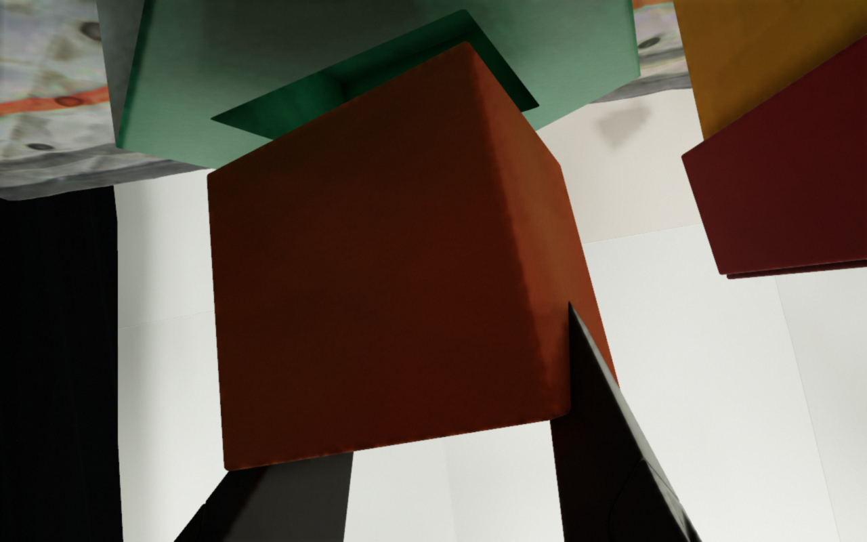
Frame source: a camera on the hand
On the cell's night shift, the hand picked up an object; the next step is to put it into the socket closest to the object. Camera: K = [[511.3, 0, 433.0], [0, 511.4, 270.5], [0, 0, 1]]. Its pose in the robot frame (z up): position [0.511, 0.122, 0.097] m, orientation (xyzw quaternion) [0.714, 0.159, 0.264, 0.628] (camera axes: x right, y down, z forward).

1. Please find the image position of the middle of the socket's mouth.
[393, 111]
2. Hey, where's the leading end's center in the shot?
[401, 167]
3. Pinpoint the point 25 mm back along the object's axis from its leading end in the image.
[419, 273]
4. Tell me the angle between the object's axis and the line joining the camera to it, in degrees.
63
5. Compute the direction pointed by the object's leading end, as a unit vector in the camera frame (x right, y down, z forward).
[-0.17, -0.95, 0.27]
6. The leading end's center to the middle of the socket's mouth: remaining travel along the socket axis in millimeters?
16.0 mm
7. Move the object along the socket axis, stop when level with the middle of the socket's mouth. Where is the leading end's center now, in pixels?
[389, 99]
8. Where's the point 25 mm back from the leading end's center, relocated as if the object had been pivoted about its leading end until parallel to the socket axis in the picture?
[420, 277]
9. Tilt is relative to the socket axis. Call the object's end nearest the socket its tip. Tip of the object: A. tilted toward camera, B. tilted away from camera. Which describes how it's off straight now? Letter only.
B
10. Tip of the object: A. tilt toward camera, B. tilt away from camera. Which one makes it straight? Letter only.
A
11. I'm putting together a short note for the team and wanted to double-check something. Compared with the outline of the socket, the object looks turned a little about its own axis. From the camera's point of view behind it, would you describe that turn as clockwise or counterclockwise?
Counterclockwise
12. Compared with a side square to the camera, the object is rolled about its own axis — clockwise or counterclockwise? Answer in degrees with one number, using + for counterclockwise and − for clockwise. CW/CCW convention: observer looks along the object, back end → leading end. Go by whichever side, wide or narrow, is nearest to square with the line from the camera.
27
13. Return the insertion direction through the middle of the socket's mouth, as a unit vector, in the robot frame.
[0.00, 0.00, -1.00]
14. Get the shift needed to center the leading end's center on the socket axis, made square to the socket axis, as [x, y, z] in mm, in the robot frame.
[4.4, -5.8, 0.0]
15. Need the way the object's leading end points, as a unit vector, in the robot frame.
[0.11, -0.16, -0.98]
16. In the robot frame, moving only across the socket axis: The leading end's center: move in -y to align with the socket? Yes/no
yes
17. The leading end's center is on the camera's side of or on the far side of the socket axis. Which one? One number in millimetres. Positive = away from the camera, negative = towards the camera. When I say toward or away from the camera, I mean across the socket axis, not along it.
-7.3
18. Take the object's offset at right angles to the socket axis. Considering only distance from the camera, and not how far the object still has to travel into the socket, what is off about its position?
It is too close to the camera
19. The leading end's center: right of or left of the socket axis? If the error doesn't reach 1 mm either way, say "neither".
neither
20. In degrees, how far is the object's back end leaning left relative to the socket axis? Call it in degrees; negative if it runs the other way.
0
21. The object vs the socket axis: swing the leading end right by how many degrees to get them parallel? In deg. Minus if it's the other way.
0
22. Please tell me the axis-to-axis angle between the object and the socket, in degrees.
11
